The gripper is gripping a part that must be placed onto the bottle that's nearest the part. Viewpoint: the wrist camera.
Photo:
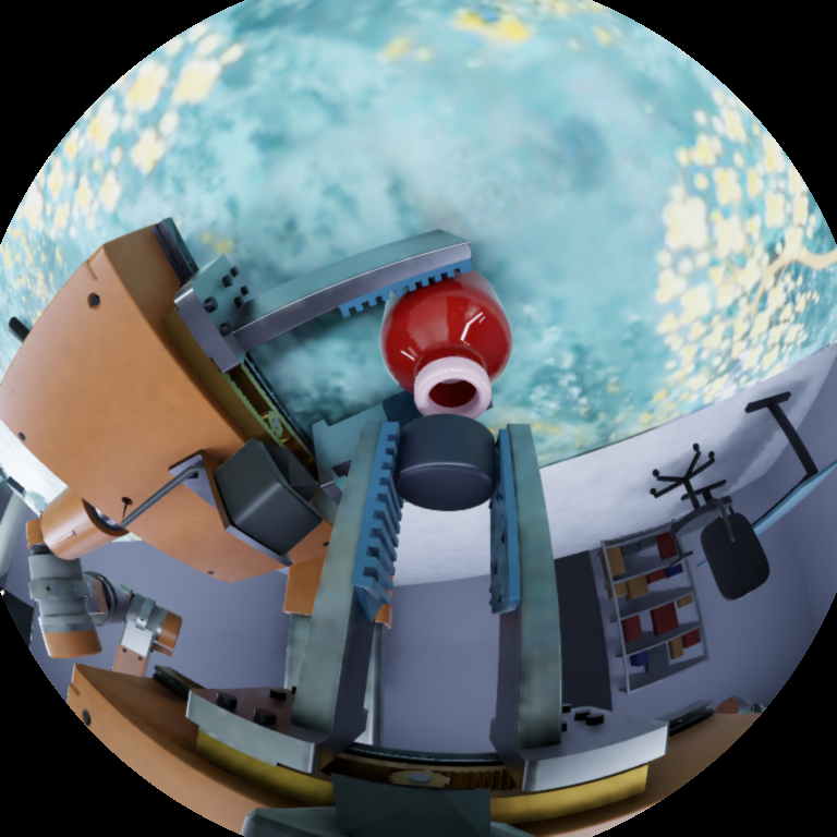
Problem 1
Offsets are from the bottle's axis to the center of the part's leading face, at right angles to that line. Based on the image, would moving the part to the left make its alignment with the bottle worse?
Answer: Yes
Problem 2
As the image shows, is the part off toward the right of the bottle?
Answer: No
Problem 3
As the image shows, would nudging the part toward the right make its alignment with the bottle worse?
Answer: No
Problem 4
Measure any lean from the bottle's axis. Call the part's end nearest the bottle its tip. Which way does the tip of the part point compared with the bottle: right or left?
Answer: Right
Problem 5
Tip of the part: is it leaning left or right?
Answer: Right.
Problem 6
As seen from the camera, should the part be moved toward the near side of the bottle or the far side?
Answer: near
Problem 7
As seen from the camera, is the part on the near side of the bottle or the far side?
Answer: far
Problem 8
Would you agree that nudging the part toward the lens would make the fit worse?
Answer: No
